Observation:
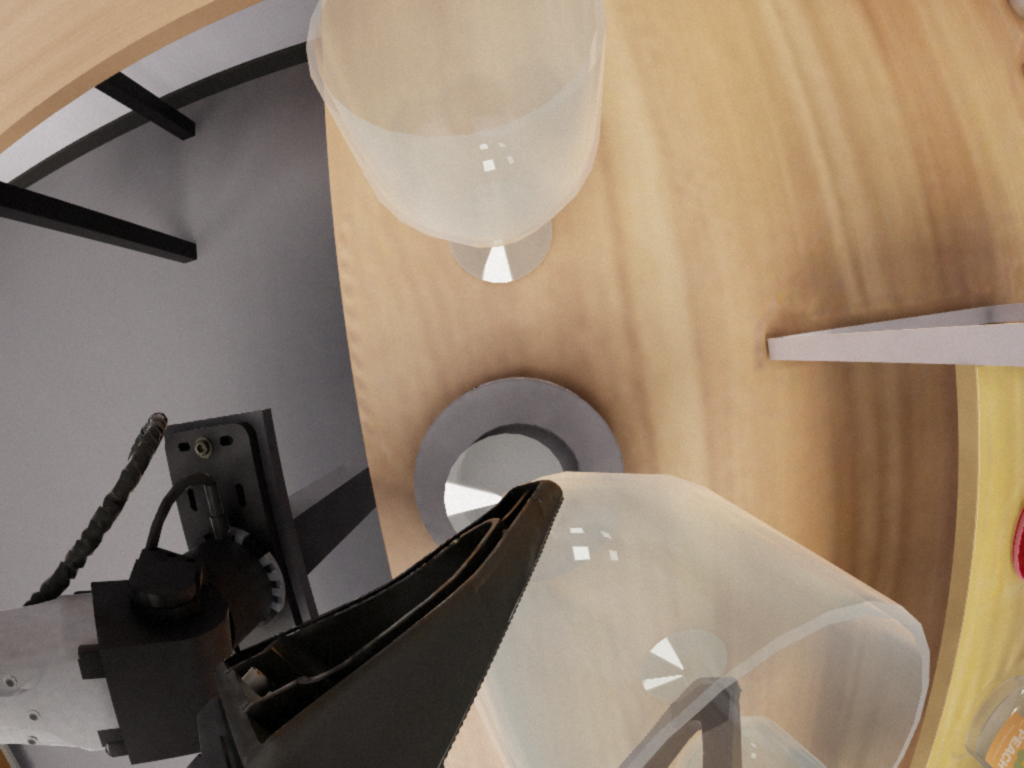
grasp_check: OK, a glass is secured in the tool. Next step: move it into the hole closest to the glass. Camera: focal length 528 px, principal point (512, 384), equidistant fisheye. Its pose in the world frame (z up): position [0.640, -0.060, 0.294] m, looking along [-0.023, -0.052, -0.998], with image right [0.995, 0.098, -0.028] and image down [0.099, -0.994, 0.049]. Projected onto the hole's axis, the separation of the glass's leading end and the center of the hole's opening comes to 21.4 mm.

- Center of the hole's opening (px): (519, 486)
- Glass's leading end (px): (507, 495)
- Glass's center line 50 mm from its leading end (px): (532, 525)
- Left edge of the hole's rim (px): (455, 485)
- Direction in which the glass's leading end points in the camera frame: [-0.20, -0.03, 0.98]
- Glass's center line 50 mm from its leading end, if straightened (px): (502, 528)
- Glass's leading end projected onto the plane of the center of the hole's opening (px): (508, 484)
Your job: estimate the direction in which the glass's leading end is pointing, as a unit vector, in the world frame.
[-0.23, -0.04, -0.97]
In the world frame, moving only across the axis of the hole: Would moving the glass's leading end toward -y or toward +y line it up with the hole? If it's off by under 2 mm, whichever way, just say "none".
none
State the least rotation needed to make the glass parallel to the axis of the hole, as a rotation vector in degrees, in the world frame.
[3, -13, 0]
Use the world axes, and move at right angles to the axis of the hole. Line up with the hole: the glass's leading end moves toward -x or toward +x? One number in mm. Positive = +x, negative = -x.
5.5
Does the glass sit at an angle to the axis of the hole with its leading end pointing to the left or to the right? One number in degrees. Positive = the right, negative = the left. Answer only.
-13
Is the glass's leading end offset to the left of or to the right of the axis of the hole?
Left
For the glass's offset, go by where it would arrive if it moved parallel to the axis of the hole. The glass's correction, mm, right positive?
5.5 mm
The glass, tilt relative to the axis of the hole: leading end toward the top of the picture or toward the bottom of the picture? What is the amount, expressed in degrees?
Down, 1°
